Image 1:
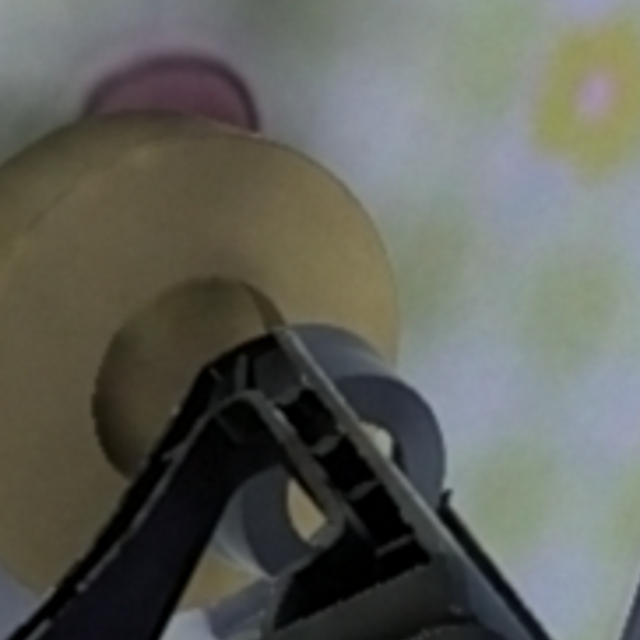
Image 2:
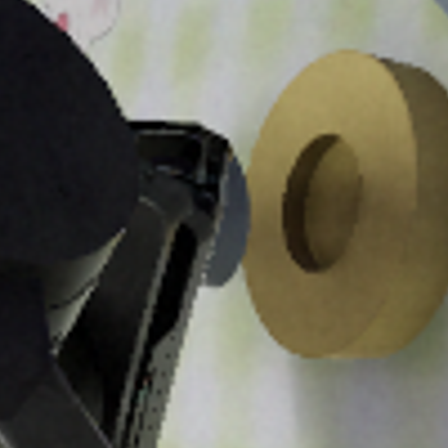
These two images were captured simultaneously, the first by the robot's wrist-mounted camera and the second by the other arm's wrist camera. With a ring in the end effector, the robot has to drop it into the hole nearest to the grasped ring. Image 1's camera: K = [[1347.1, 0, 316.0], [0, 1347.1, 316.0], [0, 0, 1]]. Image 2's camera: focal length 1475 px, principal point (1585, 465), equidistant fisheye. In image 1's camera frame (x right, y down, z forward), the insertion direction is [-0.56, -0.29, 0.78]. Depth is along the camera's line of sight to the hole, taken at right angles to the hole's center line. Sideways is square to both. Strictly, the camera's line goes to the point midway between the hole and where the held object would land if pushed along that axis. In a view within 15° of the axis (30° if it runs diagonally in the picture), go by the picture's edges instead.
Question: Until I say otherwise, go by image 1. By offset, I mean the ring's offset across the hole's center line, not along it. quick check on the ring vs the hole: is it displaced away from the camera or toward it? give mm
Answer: toward the camera, 7.1 mm

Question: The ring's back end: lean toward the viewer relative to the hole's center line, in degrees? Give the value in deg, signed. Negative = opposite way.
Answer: 7

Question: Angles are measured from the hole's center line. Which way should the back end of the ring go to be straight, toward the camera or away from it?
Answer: Away from the camera, by 7°.
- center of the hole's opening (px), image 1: (198, 387)
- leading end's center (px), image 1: (293, 448)
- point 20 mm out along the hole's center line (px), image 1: (263, 430)
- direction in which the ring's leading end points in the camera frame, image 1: [-0.48, -0.25, 0.84]
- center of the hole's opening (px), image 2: (320, 202)
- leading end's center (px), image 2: (214, 216)
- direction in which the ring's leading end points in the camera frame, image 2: [0.06, -0.16, 0.99]
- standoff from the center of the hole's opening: 36.2 mm
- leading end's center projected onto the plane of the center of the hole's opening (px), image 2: (312, 227)
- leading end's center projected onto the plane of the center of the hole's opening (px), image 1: (168, 366)

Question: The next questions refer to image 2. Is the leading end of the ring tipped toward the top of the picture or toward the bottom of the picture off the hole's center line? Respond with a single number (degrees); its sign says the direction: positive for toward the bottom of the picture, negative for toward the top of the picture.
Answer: -7
